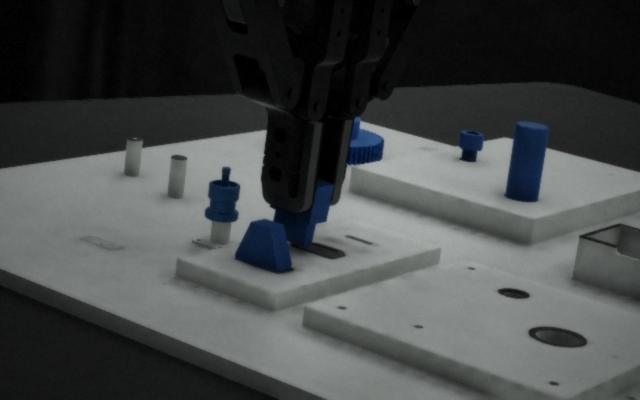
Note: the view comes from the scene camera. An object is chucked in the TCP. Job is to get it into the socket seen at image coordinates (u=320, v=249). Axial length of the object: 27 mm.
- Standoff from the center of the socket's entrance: 3.1 mm

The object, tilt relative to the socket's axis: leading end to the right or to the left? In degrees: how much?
Left, 5°

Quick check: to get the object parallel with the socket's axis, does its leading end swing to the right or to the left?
Right
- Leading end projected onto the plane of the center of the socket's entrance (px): [291, 246]
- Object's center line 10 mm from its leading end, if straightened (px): [295, 216]
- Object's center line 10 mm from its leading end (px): [297, 216]
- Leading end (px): [292, 239]
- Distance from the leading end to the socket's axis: 11.9 mm
